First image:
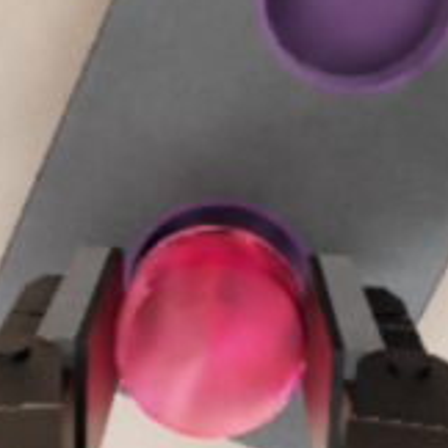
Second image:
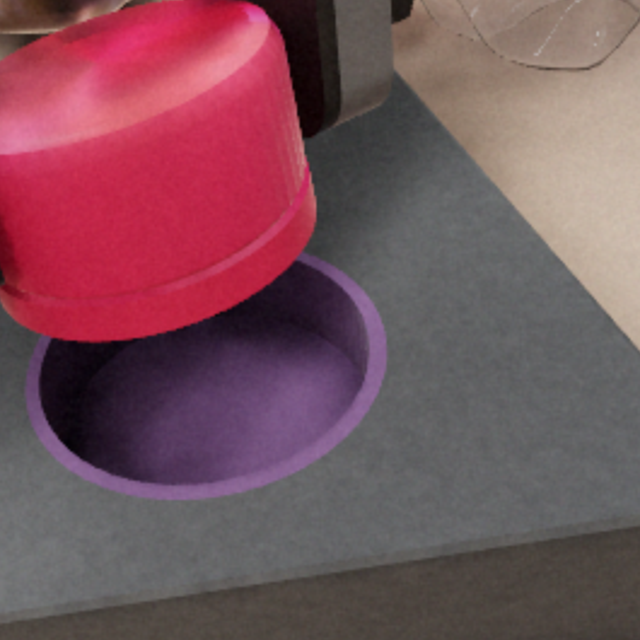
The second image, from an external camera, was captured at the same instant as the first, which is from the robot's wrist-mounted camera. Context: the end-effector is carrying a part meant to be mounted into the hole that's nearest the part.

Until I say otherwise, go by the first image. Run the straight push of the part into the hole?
Not yet. Tilt the part's tail end 3° away from the camera, pivoting on its leading end. Shift the part 2 mm away from the camera. Then guide it straight in.
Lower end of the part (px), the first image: [213, 312]
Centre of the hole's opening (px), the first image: [218, 292]
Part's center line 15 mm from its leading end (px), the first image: [210, 347]
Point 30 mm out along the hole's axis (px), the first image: [216, 369]
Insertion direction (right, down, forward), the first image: [0.03, -0.17, 0.99]
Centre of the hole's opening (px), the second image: [194, 349]
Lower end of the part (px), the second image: [149, 234]
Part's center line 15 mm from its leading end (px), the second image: [102, 84]
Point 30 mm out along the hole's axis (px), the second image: [124, 73]
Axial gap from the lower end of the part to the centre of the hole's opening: 14 mm
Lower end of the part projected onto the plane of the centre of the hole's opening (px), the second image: [177, 342]
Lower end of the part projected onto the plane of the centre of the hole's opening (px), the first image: [214, 281]

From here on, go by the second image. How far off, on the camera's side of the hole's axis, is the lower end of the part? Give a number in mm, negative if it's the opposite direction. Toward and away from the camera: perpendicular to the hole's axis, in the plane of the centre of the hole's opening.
-2
